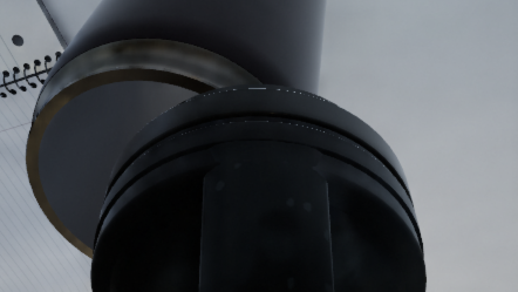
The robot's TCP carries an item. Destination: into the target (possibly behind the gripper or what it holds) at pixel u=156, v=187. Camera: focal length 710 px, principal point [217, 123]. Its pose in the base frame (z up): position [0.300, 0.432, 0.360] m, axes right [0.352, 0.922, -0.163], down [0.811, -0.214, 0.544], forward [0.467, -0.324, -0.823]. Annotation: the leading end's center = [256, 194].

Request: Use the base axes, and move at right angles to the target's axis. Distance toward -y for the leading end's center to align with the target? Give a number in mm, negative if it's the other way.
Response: 29.6

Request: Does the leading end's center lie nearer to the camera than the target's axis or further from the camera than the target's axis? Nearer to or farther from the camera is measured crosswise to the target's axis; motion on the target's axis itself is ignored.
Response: nearer

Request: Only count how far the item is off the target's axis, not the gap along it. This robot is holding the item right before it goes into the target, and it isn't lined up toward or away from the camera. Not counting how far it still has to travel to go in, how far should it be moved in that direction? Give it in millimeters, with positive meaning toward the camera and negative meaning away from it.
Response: -12.8 mm

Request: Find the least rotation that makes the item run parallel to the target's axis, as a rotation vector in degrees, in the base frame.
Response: [6, -4, 0]

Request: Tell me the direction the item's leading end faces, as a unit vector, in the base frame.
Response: [-0.07, -0.10, -0.99]

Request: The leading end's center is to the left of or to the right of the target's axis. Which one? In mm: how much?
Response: right, 27.1 mm

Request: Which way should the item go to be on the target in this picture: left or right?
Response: left

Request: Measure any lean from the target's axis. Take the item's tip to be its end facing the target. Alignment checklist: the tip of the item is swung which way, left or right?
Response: left
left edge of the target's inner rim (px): [37, 153]
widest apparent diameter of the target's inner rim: 247 px
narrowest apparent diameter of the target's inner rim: 187 px
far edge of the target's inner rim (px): [136, 271]
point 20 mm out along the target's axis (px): [138, 234]
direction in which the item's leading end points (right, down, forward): [0.05, -0.57, 0.82]
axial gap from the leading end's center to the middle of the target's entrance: 6.4 mm
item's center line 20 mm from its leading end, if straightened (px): [246, 246]
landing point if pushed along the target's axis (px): [259, 180]
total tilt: 7°
